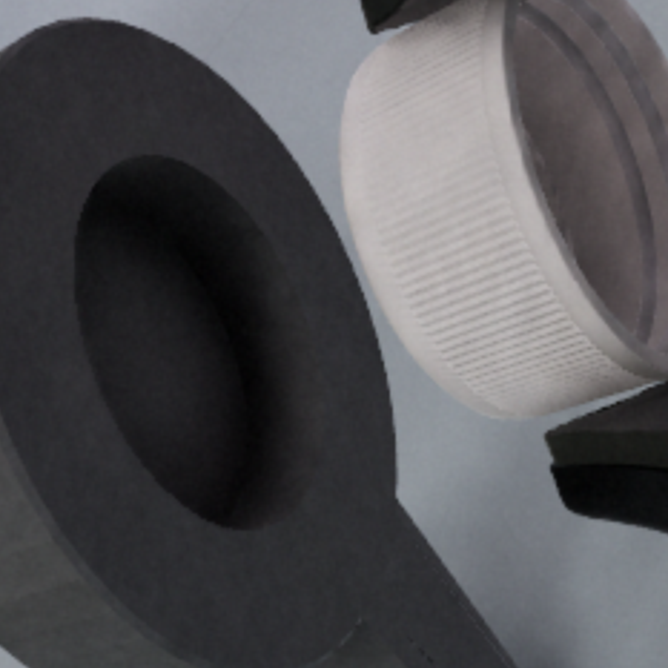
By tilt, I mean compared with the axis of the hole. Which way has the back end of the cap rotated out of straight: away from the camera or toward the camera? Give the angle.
Toward the camera, 3°
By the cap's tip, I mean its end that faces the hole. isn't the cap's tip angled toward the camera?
no
